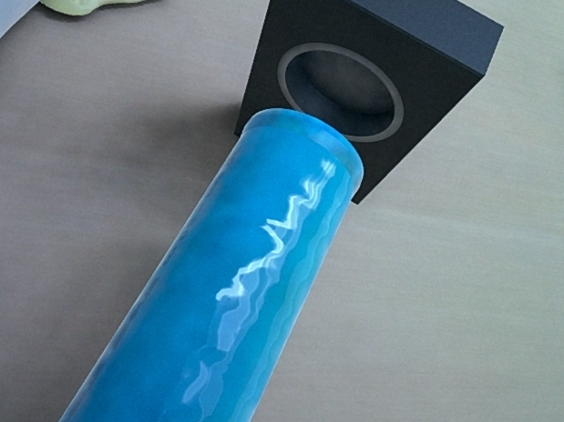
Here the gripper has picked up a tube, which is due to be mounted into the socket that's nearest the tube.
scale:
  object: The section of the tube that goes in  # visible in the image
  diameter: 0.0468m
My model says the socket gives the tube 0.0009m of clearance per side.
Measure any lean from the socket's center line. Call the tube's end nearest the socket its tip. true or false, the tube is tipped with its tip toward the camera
false

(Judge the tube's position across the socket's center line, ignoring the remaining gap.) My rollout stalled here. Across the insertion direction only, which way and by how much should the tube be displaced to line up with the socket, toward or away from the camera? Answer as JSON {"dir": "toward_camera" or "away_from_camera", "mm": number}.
{"dir": "away_from_camera", "mm": 7.3}
